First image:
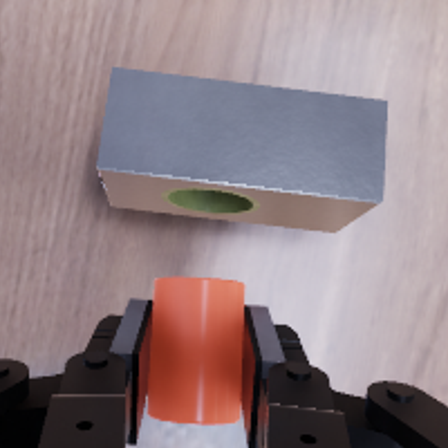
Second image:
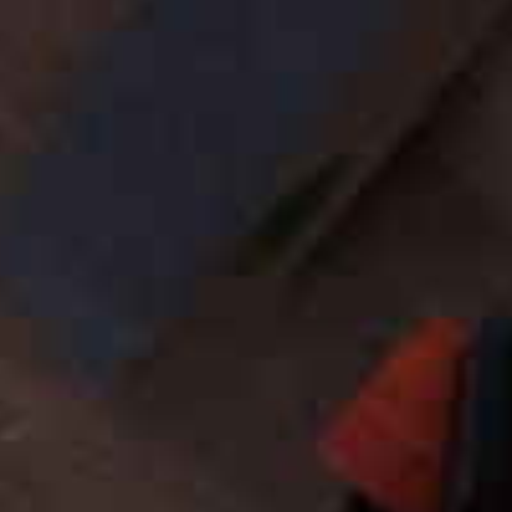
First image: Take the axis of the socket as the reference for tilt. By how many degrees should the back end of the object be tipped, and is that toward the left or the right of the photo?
4°, toward the left.
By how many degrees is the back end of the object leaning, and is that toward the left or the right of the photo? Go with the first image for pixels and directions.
4°, toward the right.
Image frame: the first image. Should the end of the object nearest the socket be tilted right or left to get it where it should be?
right
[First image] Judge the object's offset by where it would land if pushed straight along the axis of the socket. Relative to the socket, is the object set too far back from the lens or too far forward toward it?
Too far forward toward the lens, 13.7 mm.
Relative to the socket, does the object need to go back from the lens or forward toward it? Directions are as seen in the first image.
Back from the lens, 13.7 mm.
